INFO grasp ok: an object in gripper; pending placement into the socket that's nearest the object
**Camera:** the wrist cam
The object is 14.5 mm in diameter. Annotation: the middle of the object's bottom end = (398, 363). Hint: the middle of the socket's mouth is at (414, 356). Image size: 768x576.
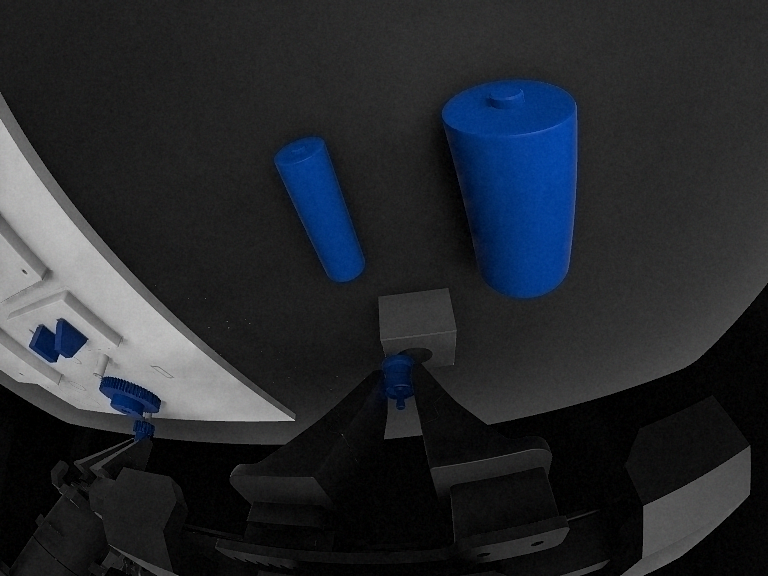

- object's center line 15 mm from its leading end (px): (400, 392)
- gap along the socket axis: 3.6 mm
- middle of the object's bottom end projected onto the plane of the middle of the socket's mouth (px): (397, 356)
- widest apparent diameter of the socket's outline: 37 px
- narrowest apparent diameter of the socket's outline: 16 px
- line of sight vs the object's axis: 57 degrees
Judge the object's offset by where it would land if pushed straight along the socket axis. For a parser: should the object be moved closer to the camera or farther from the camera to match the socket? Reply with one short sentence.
It should be moved farther from the camera.
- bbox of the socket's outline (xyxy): [396, 347, 432, 364]
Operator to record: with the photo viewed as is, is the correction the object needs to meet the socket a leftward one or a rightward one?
Rightward
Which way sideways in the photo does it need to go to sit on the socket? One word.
right
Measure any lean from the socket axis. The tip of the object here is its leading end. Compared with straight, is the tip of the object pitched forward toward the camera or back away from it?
The tip is pitched back away from the camera.
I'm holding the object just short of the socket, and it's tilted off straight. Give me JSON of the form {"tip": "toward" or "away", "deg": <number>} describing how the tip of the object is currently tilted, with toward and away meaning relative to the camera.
{"tip": "away", "deg": 8}
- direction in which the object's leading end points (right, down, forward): [-0.03, -0.69, 0.73]
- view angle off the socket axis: 63 degrees
